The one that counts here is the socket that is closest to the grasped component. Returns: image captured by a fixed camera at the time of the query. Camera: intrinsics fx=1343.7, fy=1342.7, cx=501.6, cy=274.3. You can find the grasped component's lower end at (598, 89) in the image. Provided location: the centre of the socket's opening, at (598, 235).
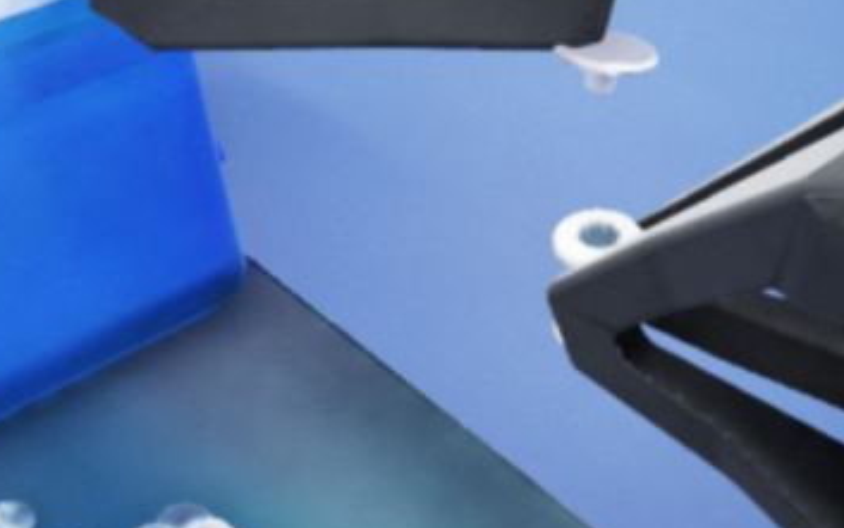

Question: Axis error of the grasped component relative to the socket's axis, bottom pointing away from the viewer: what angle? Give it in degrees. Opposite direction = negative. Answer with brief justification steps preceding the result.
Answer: Bottom at (598, 89)
10 mm back along its center line: (610, 19)
If it were straight, that would be at (598, 23)
The difference has a component of 5.6 px away from the viewer
At about 3.49 px/mm, that's 5.6 / 3.49 = 1.6 mm
Its upper end leans asin(1.6 / 10) = 9° that way, so its bottom points toward the viewer
Answer: -9

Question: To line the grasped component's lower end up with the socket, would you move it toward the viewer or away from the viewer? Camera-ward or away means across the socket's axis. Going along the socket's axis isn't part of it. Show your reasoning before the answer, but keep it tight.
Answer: Bottom at (598, 89), socket at (598, 235)
Gap along the axis ≈ 23.1 mm
Pushed straight in, it lands at (599, 225)
Its miss has a component of 10.3 px away from the viewer
Scale that way ≈ 3.99 px/mm
Offset = 10.3 / 3.99 = 2.6 mm
Answer: Toward

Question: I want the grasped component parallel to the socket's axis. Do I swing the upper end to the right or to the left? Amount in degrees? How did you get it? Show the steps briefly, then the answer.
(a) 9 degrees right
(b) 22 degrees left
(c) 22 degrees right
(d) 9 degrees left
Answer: Bottom at (598, 89)
10 mm back along its center line: (610, 19)
If it were straight, that would be at (598, 23)
The difference has a component of 11.7 px to the right
At about 7.52 px/mm, that's 11.7 / 7.52 = 1.6 mm
Its upper end leans asin(1.6 / 10) = 9° that way, so its bottom points to the left
Answer: d

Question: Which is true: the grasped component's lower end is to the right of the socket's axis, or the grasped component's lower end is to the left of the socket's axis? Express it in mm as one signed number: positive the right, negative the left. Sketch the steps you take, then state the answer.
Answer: Bottom at (598, 89), socket at (598, 235)
Gap along the axis ≈ 23.1 mm
Pushed straight in, it lands at (599, 225)
Its miss has a component of 0.5 px to the right
Scale that way ≈ 6.81 px/mm
Offset = 0.5 / 6.81 = 0.1 mm
Answer: 0.1
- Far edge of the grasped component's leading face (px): (598, 83)
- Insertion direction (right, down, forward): [0.05, 0.79, 0.61]
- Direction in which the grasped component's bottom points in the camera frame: [-0.12, 0.87, 0.48]
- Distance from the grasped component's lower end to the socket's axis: 2.6 mm
